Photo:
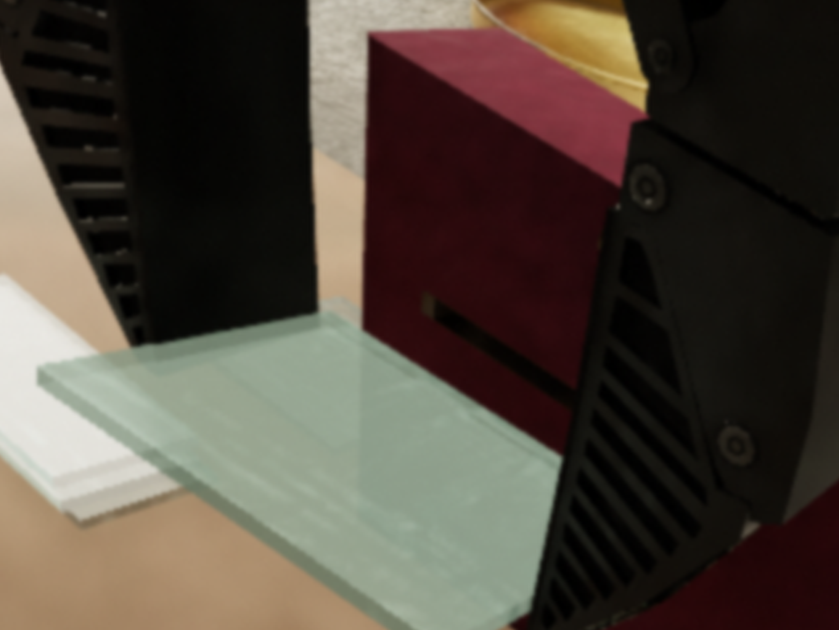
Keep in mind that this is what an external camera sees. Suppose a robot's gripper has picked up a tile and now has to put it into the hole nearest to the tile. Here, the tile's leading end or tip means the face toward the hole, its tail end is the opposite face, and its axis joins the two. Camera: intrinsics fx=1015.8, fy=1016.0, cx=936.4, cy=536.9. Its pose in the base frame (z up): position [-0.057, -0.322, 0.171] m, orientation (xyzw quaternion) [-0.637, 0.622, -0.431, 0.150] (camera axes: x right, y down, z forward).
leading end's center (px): (489, 419)
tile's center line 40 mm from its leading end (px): (261, 498)
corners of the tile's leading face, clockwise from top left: (330, 310), (663, 521), (659, 536), (329, 325)
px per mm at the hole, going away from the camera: 3.6
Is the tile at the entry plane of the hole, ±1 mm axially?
no
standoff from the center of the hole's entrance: 22.2 mm
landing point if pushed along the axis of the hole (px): (584, 380)
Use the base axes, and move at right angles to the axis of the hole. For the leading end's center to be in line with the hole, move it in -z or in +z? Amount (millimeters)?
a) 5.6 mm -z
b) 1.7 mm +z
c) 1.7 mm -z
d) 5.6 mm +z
a
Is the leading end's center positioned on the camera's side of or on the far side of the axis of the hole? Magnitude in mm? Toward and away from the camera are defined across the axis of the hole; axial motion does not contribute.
camera's side, 4.3 mm
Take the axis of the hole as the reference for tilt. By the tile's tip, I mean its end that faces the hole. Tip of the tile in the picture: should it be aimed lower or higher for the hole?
higher
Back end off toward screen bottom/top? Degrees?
Toward screen top, 3°
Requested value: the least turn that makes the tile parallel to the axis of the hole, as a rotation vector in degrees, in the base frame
[-3, -4, -1]
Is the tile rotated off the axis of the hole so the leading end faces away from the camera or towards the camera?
away
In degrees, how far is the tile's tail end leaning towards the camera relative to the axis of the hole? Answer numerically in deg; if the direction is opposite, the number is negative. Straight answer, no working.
5
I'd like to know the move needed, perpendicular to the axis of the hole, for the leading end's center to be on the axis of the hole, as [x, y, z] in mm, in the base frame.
[0.1, 0.1, -5.6]
